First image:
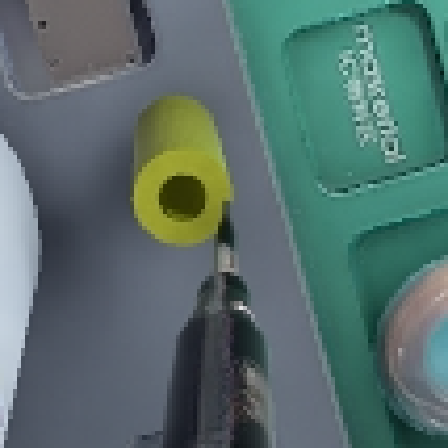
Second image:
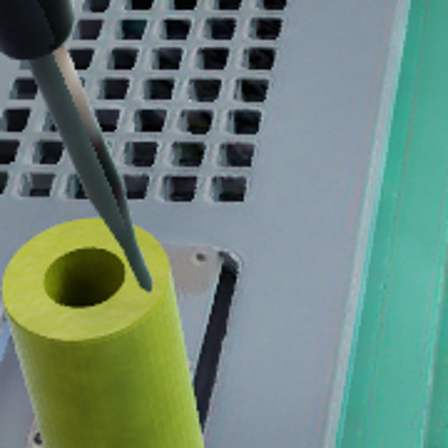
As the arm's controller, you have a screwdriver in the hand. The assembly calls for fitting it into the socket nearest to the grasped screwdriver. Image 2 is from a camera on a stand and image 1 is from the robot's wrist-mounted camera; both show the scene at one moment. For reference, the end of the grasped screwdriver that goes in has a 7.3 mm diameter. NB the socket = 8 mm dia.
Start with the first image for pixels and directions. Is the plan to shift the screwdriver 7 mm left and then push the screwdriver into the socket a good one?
No. Tilt the screwdriver's tail end 4 degrees right and 7 degrees up in the image, pivoting on its leading end. Then make that move, and guide it straight in.
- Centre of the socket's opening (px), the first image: [182, 197]
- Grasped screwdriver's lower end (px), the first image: [227, 200]
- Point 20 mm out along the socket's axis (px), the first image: [186, 230]
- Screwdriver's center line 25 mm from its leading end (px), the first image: [225, 264]
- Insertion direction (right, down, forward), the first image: [-0.02, -0.24, 0.97]
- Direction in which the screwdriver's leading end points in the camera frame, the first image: [0.05, -0.37, 0.93]
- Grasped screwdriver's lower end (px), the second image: [149, 291]
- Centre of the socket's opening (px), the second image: [84, 277]
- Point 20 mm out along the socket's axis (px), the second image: [47, 121]
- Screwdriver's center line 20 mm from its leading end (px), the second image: [88, 150]
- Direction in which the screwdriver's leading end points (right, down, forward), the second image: [0.35, 0.59, 0.73]
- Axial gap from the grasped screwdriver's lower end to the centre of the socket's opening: 1 mm
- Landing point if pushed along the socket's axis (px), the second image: [150, 297]
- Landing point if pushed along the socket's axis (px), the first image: [227, 198]

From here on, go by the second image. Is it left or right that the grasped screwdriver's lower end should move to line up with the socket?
Left

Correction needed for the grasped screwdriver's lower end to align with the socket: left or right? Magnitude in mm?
6 mm left
